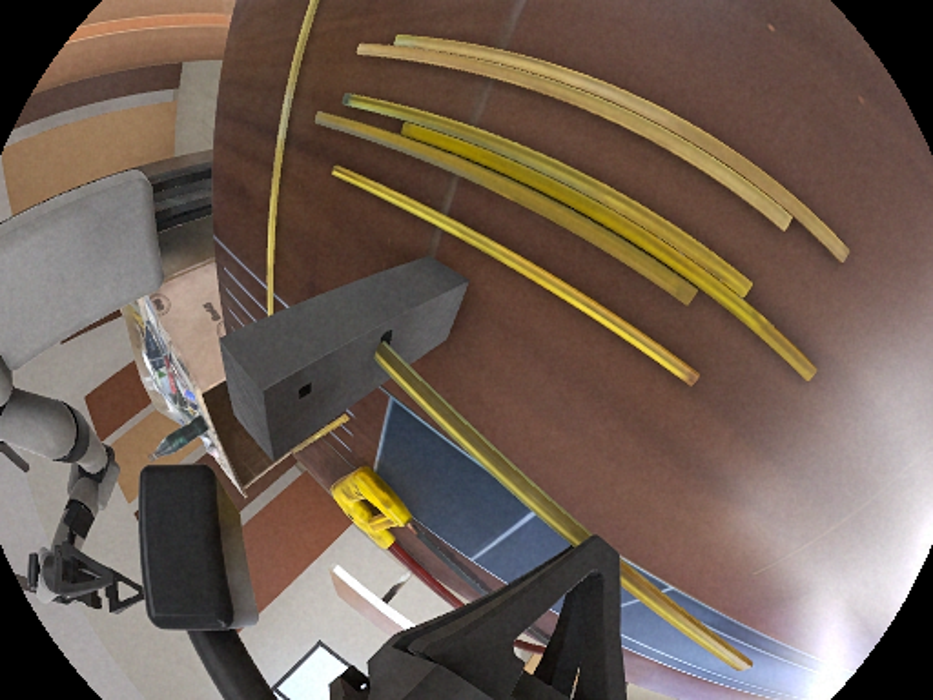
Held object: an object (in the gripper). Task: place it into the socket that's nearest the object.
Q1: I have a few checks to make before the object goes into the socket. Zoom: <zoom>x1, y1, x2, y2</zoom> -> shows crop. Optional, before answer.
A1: <zoom>290, 250, 480, 440</zoom>
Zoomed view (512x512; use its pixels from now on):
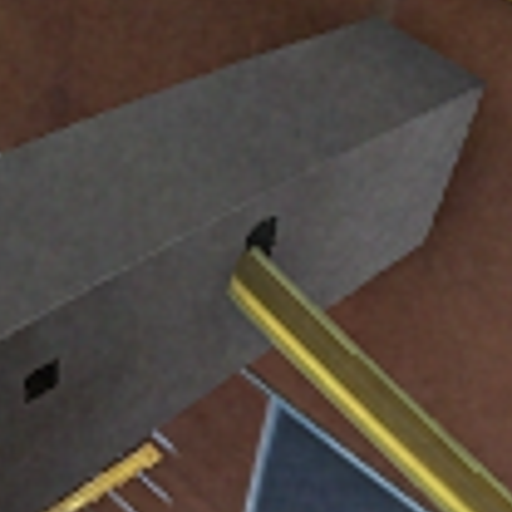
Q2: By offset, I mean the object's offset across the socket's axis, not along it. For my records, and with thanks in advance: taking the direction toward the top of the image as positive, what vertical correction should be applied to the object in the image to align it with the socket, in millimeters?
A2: +4.1 mm
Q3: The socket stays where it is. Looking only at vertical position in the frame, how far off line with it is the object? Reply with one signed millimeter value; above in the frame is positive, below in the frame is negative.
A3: -4.1 mm
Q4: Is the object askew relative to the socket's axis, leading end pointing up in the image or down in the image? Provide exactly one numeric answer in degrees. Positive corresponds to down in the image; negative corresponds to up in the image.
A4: -7.4
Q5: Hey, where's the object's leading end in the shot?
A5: [242, 272]
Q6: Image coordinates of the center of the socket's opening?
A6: [257, 251]
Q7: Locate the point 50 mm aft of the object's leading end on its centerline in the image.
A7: [473, 501]
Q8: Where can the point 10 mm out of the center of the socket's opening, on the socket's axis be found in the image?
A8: [304, 286]
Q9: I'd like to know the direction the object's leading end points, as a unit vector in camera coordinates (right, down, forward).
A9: [-0.72, -0.64, 0.27]
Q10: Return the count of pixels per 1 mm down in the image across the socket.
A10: 6.3
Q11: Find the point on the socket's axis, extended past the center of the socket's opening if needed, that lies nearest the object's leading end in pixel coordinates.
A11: [263, 255]
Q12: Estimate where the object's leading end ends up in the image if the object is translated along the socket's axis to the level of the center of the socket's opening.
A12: [236, 267]
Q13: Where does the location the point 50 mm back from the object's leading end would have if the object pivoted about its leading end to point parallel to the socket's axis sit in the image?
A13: [503, 466]
